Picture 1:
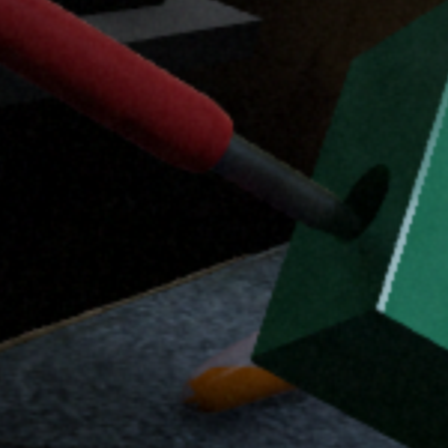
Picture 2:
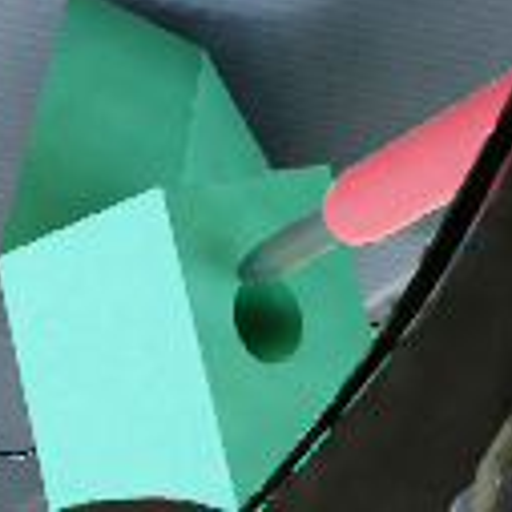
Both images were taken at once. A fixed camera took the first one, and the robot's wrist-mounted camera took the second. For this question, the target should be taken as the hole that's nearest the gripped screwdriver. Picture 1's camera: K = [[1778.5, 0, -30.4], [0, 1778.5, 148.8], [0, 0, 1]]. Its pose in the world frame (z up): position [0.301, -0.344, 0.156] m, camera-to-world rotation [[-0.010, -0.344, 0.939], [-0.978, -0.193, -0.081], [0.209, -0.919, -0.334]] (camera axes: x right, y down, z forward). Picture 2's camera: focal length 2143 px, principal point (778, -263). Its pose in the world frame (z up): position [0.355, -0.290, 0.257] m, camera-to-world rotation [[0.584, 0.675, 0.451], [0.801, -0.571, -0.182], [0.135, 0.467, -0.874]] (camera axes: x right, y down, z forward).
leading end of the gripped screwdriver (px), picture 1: (354, 230)
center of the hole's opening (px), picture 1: (361, 204)
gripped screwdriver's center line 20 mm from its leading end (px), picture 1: (180, 126)
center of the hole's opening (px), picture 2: (268, 318)
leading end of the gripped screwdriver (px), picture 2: (244, 273)
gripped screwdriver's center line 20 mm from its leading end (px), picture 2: (373, 198)
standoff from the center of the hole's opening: 1 mm
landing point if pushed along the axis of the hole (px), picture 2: (235, 277)
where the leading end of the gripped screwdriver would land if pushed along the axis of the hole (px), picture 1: (365, 236)

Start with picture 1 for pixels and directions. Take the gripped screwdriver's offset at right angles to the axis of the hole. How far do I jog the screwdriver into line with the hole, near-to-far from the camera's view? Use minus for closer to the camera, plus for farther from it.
+4 mm

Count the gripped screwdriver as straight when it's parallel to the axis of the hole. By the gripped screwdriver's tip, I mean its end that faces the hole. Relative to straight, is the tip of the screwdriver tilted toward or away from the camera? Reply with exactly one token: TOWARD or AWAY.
AWAY

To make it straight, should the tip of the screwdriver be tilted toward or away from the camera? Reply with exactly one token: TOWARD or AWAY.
TOWARD

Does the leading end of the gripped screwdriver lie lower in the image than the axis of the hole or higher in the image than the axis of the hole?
lower

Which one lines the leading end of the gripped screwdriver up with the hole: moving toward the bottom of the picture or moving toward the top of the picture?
up
